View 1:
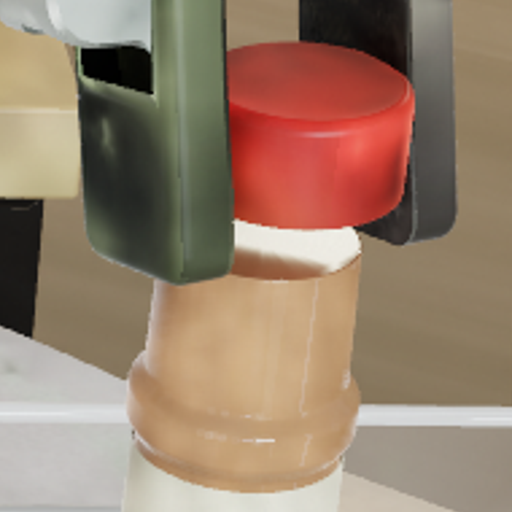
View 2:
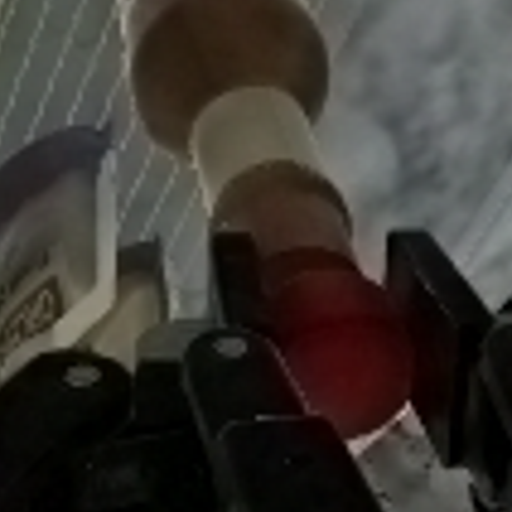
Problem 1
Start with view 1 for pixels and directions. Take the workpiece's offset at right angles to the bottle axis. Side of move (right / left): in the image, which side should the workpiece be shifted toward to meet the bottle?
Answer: Left

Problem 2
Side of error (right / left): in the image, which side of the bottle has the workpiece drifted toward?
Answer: Right

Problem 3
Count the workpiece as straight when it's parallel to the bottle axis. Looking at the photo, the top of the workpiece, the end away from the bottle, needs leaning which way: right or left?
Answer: right

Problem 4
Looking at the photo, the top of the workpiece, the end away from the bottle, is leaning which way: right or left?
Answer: left
